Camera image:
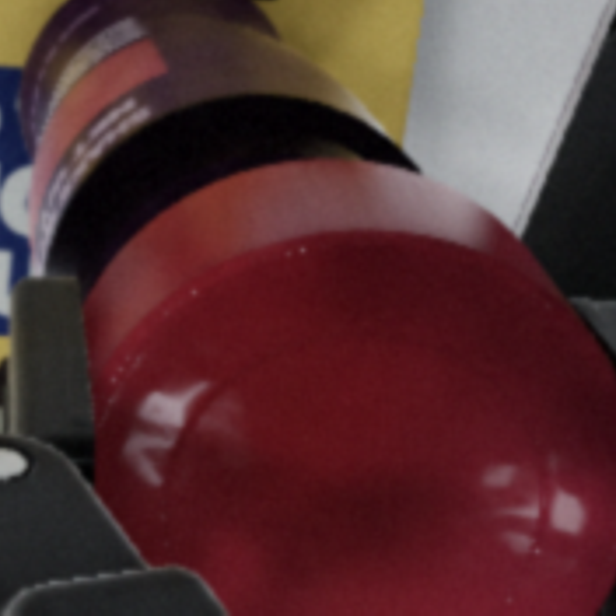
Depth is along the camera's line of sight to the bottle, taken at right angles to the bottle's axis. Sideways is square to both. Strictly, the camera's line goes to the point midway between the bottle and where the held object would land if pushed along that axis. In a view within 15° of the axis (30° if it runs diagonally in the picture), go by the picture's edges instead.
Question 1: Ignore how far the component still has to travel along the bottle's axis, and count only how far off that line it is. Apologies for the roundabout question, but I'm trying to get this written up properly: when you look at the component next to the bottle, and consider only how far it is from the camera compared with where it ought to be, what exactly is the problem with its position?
It's too close to the camera

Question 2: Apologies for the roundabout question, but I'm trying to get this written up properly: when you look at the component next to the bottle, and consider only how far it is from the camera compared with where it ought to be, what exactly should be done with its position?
Move it farther from the camera

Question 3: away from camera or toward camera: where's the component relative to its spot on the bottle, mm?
toward camera, 3.1 mm

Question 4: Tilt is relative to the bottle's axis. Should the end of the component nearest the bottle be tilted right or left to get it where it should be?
left

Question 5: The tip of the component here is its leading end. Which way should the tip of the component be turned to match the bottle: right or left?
Left
